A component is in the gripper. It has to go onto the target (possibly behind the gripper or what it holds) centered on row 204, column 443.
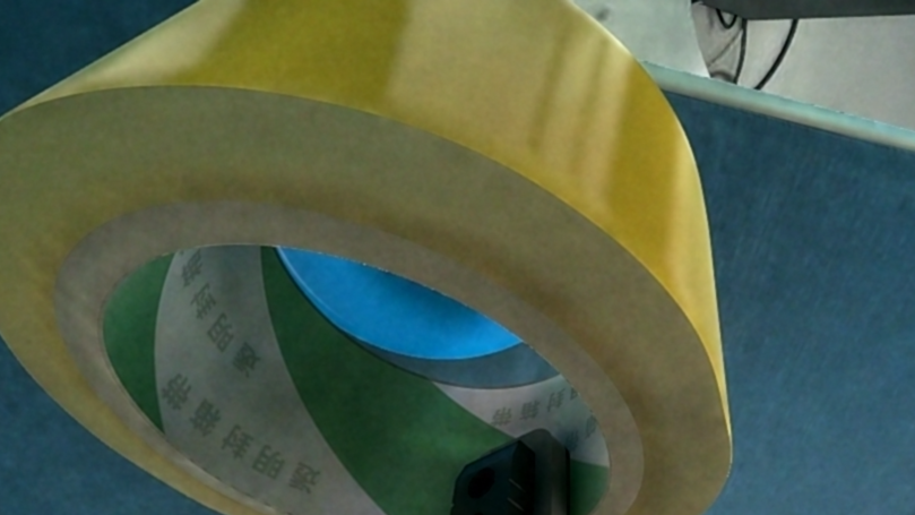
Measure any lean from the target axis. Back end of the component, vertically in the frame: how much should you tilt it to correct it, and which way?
16°, up
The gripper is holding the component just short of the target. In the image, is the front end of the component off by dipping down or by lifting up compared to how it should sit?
up
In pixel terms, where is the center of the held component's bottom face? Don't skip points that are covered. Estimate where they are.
(448, 269)
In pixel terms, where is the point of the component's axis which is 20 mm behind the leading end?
(421, 336)
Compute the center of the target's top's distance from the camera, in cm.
16.4 cm
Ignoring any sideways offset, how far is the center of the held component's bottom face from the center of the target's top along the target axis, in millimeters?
Hard to tell from nearly end-on: about 46 to 64 mm. A side view would settle it.
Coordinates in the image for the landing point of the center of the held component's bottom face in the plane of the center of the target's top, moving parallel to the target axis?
(444, 205)
